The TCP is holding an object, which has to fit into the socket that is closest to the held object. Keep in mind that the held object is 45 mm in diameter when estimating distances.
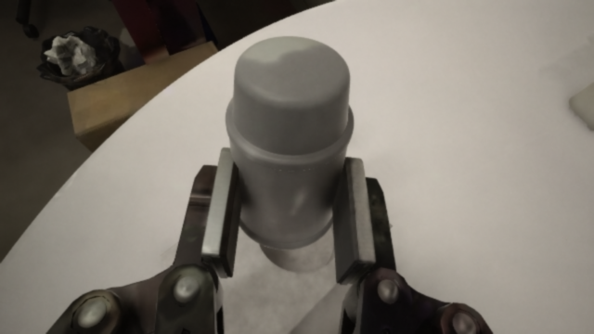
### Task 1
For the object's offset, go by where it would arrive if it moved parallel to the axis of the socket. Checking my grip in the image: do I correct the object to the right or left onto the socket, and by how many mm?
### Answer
Right, 9.4 mm

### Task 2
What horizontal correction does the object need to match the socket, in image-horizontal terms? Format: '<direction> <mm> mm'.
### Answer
right 9.4 mm

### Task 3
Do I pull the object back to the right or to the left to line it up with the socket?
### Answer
right

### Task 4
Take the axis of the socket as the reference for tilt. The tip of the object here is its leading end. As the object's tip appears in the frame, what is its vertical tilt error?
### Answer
Tip tilted down

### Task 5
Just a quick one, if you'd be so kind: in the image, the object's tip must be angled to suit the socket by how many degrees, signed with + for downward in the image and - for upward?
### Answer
-10°
